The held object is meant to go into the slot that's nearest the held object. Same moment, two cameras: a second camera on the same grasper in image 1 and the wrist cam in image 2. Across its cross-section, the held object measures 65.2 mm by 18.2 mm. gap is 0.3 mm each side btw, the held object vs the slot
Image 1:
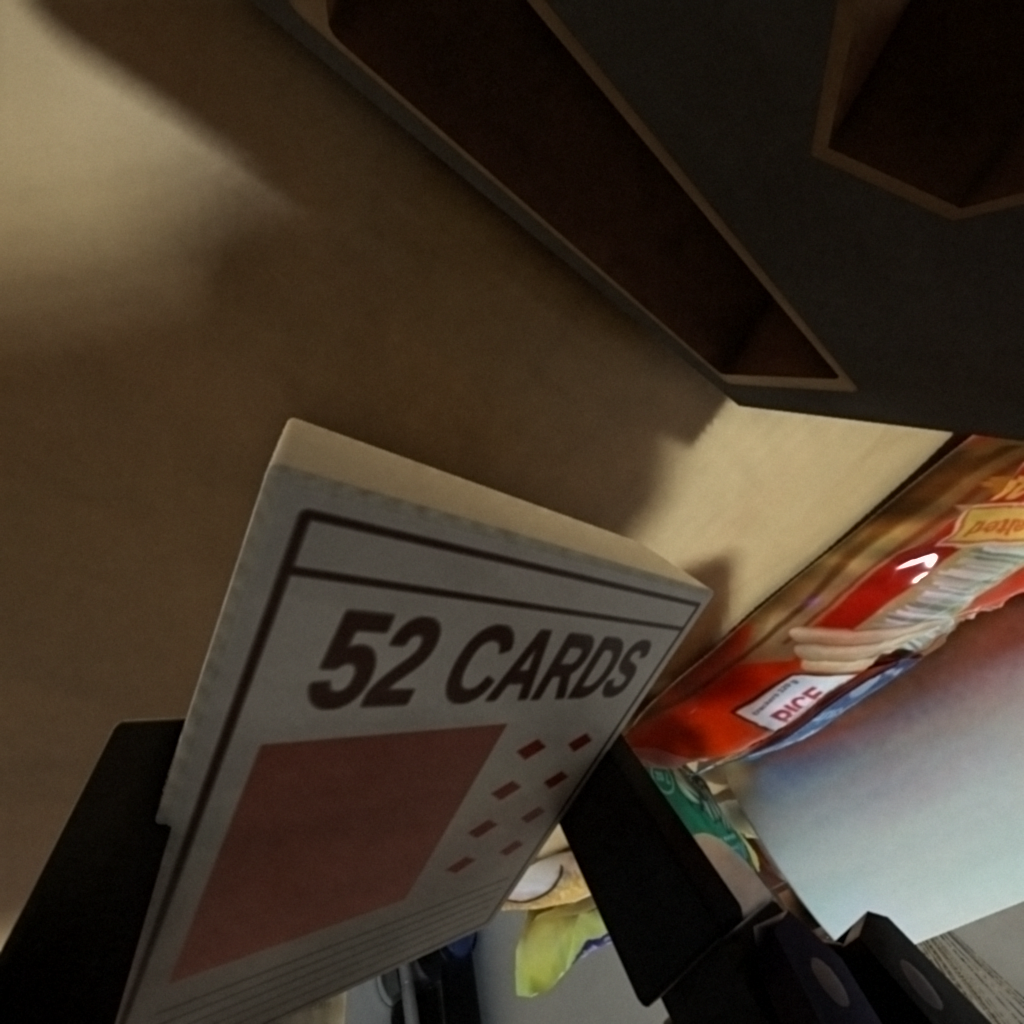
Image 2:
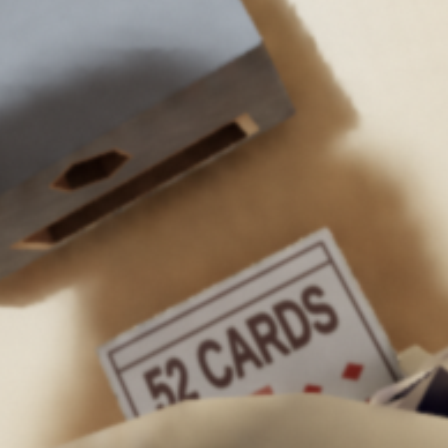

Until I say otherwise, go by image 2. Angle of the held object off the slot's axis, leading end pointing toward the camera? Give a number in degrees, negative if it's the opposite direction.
1
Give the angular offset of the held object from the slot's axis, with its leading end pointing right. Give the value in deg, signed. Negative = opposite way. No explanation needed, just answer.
0
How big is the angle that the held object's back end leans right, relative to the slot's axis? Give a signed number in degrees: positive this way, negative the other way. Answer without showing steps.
0
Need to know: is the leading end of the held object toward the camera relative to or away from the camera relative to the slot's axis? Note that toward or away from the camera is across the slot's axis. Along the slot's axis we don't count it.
toward
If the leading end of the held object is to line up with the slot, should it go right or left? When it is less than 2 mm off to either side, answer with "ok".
left
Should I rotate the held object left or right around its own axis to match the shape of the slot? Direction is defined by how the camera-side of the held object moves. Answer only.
left
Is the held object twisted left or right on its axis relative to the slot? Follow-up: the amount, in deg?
right, 6 degrees
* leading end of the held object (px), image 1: [549, 522]
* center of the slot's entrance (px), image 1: [631, 237]
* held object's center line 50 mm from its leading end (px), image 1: [413, 778]
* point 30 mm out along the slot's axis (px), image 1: [517, 475]
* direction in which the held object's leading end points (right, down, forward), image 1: [0.44, -0.87, -0.21]
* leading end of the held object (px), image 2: [214, 287]
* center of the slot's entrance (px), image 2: [137, 187]
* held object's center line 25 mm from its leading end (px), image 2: [258, 376]
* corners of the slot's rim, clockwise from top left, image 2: [20, 241], [234, 120], [248, 135], [55, 244]
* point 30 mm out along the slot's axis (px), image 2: [185, 285]
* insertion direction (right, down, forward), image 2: [-0.45, -0.87, 0.21]
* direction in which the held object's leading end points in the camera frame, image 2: [-0.45, -0.87, 0.19]
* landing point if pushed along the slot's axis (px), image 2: [159, 173]
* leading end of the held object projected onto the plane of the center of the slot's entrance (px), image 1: [678, 274]
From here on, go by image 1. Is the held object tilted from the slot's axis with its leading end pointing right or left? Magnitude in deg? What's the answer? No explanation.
0 degrees
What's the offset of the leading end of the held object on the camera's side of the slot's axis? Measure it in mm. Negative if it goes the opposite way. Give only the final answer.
-2.7
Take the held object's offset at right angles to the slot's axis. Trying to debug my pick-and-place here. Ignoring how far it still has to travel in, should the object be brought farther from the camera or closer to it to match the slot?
Closer
